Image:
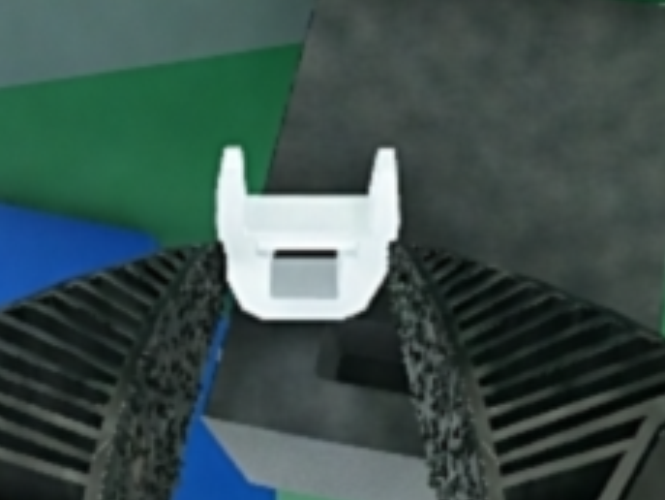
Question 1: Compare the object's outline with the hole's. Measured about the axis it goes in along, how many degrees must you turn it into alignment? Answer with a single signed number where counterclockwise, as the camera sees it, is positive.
-15.3 degrees
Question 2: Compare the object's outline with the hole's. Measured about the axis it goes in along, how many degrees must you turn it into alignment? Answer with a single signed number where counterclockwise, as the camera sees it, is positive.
-15.3 degrees
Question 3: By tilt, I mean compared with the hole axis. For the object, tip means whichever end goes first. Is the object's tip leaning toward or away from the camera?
It's leaning toward the camera.
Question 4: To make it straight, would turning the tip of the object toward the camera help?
No
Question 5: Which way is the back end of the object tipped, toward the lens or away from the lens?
Away from the lens
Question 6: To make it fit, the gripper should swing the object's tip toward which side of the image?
Right
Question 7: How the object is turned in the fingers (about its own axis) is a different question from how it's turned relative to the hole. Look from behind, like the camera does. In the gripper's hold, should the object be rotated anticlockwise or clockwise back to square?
It should be rotated clockwise by 2.3 degrees.
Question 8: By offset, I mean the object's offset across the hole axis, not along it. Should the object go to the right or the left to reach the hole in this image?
The right
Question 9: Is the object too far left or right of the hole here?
left
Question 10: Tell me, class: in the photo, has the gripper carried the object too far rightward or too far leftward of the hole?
It has carried it too far leftward.
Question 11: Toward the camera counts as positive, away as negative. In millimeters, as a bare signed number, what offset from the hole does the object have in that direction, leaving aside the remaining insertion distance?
-12
